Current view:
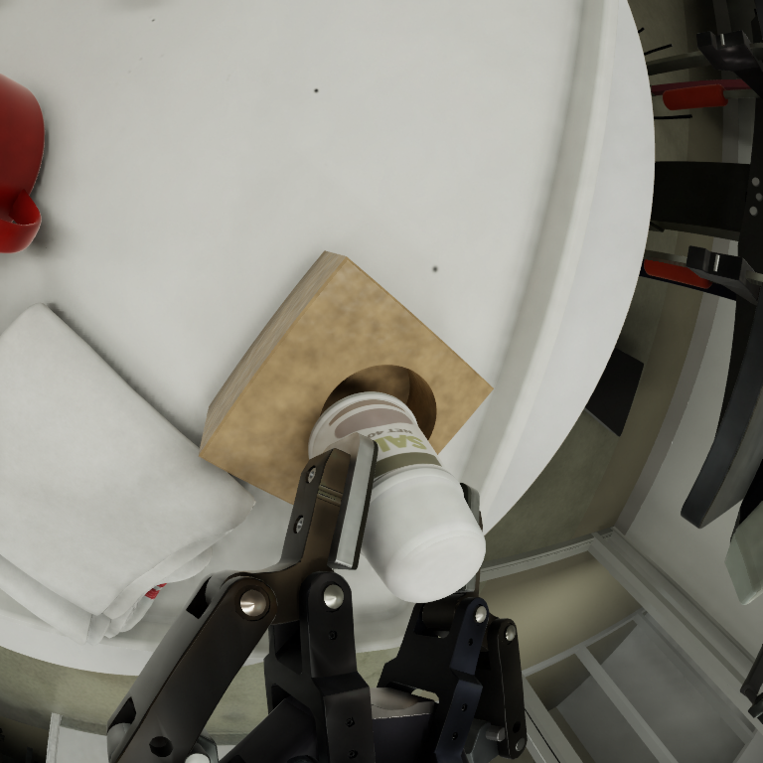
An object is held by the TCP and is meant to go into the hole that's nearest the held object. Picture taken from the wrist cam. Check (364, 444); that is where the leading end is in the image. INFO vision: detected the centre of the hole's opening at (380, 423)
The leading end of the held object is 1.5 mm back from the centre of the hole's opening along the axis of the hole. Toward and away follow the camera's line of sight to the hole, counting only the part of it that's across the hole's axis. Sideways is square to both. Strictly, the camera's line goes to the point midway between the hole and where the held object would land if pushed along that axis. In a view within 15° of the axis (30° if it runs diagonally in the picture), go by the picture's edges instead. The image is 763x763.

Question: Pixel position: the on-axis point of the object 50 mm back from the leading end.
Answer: (412, 524)
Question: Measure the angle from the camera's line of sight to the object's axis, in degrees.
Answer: 34°
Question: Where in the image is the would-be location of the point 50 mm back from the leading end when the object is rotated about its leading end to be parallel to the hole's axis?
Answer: (409, 527)
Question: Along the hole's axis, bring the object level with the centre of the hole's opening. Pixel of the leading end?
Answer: (363, 442)
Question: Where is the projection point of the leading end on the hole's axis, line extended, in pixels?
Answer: (381, 425)
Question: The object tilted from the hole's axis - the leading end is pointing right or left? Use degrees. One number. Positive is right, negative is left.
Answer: -1
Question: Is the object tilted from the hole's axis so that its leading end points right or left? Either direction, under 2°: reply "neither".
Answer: neither
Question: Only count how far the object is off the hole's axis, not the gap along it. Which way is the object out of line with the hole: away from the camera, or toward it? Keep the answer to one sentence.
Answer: It is out of line away from the camera.
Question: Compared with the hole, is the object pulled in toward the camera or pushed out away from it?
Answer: Pushed out
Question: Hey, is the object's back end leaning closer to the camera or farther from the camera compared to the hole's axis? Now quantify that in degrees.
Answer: Closer, 1°
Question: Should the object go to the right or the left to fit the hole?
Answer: It should go to the right.
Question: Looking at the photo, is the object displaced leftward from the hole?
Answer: Yes
